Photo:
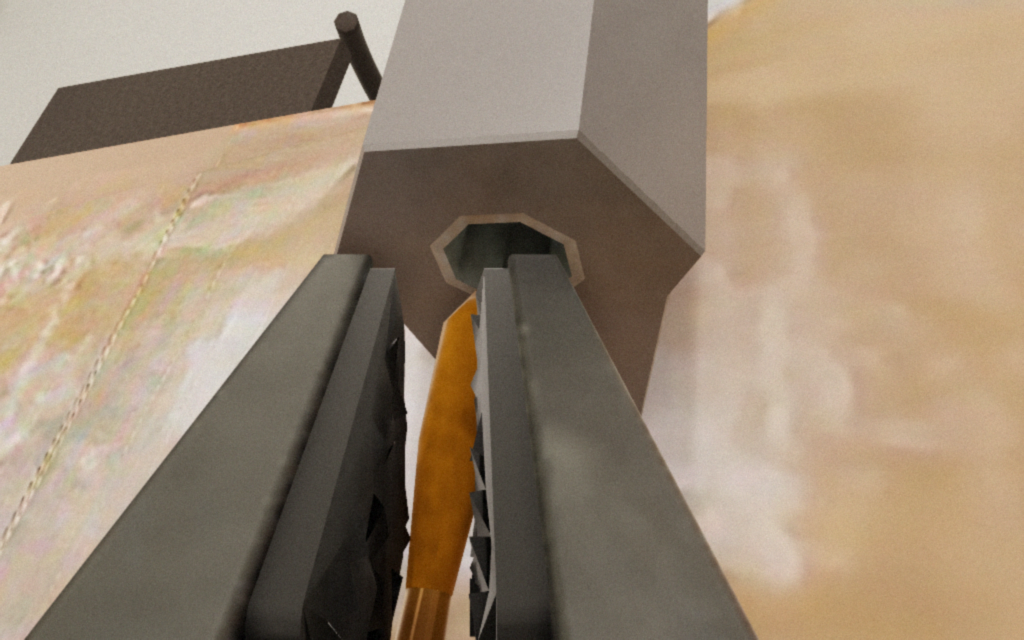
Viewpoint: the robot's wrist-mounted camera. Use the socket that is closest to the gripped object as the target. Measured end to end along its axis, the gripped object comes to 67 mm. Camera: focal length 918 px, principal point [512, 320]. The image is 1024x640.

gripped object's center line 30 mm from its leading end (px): [428, 592]
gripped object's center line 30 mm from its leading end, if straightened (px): [430, 581]
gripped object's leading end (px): [482, 283]
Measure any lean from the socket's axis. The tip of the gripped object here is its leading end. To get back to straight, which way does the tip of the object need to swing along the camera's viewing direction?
Away from the camera
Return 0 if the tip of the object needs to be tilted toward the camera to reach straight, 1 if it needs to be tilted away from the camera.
1
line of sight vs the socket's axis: 53°
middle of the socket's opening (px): [507, 262]
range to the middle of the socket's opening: 8.8 cm
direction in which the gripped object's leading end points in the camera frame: [0.14, -0.89, 0.44]
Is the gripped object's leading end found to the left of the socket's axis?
yes
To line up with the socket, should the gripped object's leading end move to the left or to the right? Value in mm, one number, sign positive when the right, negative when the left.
2.1
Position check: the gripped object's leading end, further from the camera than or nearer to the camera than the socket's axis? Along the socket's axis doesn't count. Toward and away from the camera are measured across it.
further
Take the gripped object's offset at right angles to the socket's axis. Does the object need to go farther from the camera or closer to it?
Closer to the camera, by 3.6 mm.
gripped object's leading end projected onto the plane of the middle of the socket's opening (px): [483, 280]
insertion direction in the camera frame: [0.12, -0.83, 0.55]
